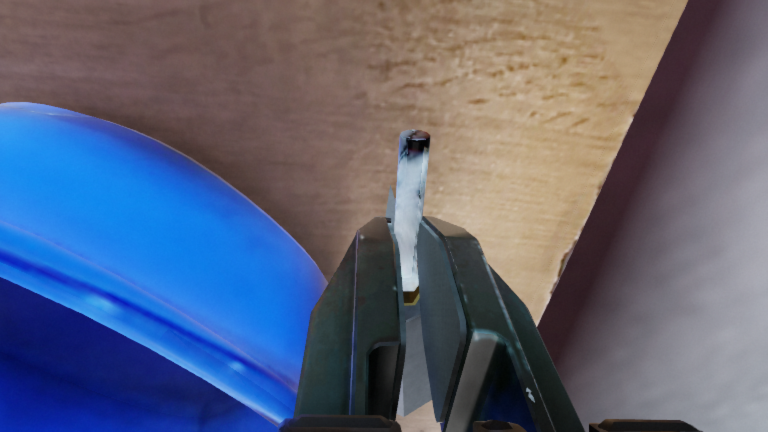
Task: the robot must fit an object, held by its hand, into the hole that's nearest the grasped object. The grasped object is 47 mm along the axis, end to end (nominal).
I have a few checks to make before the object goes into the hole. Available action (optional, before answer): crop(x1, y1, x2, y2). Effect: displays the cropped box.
crop(310, 130, 510, 330)
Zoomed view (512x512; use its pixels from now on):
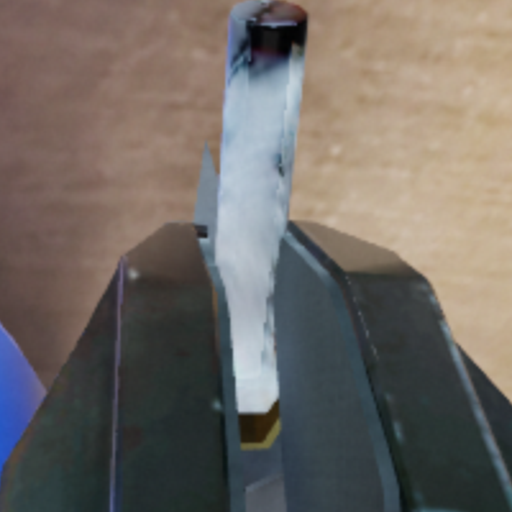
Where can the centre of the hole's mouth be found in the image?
(225, 403)
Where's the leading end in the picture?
(239, 385)
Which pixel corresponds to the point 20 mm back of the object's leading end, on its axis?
(250, 245)
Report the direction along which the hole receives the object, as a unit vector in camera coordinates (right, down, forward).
[0.04, 0.86, 0.51]
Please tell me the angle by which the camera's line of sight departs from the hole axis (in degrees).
48.9
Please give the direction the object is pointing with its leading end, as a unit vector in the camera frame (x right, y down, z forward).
[-0.04, 0.85, 0.53]
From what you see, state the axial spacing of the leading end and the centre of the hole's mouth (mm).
2.4
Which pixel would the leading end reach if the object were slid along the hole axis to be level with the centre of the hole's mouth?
(239, 400)
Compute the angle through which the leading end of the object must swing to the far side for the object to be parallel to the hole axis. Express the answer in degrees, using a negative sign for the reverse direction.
-1.5
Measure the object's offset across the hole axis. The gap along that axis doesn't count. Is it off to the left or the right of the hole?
right
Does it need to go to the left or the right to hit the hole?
left
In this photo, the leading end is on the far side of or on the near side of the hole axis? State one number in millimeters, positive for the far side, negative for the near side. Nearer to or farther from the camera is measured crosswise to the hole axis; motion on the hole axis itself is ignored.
0.4
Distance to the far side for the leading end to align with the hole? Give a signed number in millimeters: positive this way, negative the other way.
-0.4
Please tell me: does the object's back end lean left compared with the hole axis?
No
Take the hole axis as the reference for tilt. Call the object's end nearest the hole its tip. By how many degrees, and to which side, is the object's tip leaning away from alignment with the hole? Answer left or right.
4.6 degrees, left
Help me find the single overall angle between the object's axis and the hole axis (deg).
4.8
